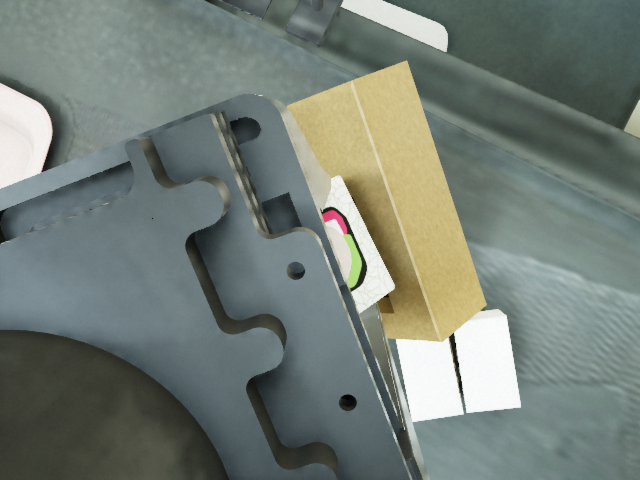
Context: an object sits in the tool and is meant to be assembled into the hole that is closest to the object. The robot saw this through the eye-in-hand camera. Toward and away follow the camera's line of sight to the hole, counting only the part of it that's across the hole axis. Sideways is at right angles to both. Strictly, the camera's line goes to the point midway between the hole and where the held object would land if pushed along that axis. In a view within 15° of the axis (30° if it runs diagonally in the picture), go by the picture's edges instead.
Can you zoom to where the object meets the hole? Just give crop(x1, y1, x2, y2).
crop(230, 80, 530, 380)
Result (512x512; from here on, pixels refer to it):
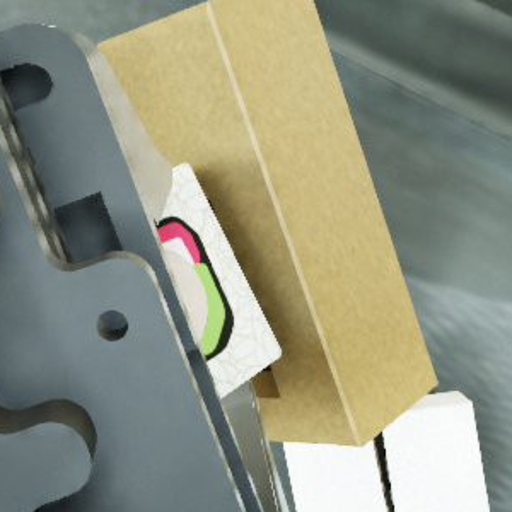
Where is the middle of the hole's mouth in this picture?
(202, 303)
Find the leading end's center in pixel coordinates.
(198, 272)
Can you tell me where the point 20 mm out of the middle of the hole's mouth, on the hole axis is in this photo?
(125, 350)
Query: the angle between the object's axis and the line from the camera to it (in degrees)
50
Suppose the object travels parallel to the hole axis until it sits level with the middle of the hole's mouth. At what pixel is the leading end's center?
(210, 265)
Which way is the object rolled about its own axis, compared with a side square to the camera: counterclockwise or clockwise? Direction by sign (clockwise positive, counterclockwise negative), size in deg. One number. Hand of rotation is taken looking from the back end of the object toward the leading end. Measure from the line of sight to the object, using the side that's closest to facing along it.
6
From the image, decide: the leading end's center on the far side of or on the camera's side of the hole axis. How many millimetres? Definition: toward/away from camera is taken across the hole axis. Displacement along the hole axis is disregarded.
7.6 mm to the camera's side
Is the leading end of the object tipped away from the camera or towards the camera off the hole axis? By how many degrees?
1 degree away
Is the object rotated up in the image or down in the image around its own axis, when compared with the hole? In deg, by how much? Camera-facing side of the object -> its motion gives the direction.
10 degrees up
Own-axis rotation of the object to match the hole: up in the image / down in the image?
down
